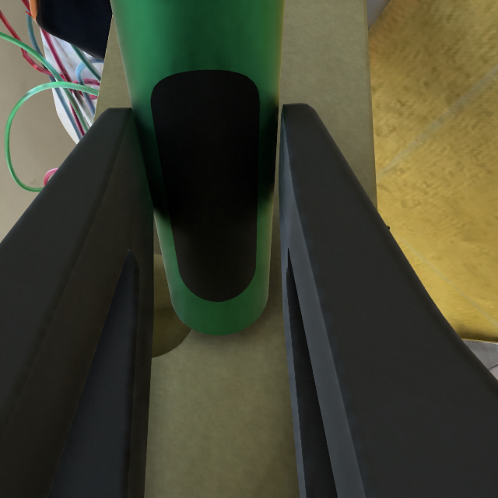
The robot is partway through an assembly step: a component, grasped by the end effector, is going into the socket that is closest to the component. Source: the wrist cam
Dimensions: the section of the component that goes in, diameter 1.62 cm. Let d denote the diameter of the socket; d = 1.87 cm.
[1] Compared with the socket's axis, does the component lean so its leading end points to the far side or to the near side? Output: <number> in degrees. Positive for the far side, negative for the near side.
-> -12

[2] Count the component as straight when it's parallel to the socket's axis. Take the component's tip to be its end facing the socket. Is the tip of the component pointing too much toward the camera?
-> Yes

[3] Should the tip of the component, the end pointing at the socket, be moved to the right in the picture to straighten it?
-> Yes
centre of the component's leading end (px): [219, 294]
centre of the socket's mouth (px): [143, 304]
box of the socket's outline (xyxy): [88, 253, 198, 358]
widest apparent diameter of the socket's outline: 112 px
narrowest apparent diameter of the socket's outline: 103 px
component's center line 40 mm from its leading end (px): [206, 103]
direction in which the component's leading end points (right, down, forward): [0.00, 0.59, 0.81]
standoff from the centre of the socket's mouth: 3 mm
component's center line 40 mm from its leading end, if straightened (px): [207, 164]
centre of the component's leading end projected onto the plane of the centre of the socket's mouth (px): [220, 300]
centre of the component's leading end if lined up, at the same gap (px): [141, 298]
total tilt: 12 deg
